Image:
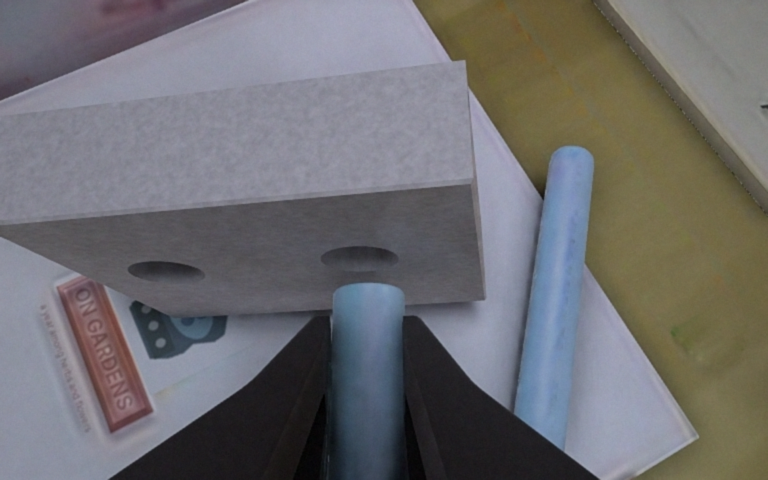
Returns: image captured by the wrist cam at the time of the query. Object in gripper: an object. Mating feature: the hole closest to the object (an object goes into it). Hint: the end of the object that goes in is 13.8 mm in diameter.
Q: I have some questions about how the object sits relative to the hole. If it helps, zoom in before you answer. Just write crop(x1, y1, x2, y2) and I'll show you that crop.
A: crop(230, 170, 540, 480)
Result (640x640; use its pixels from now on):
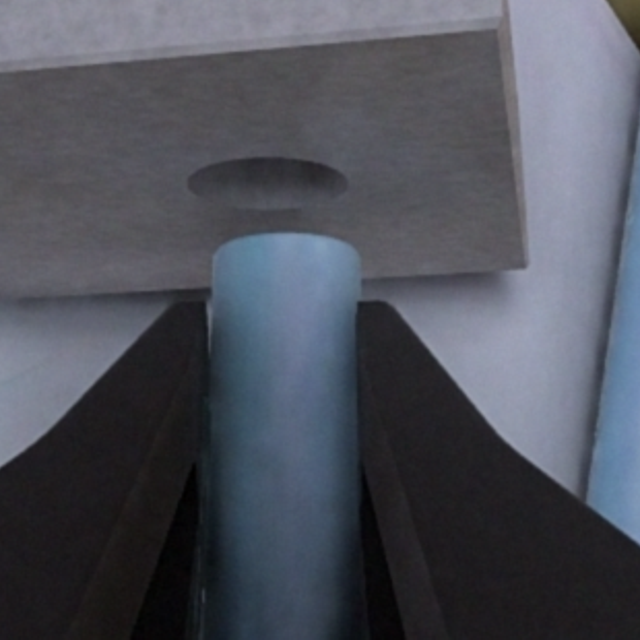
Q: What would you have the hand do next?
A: Move the object 1.8 mm to the left and 4.2 mm nearer to the camera. Then push it straight in.
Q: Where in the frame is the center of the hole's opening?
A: (268, 185)
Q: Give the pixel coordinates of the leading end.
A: (286, 253)
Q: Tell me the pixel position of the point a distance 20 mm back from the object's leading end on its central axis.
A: (285, 471)
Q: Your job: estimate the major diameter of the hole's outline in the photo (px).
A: 161 px
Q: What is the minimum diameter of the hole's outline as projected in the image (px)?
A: 52 px
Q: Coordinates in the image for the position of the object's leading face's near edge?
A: (287, 231)
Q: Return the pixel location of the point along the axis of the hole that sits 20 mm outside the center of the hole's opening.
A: (267, 403)
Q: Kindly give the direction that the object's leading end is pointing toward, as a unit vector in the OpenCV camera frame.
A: [0.00, -0.93, 0.36]
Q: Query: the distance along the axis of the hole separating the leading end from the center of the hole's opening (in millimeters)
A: 5.3 mm
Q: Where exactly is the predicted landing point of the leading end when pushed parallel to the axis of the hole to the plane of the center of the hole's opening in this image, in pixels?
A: (286, 199)
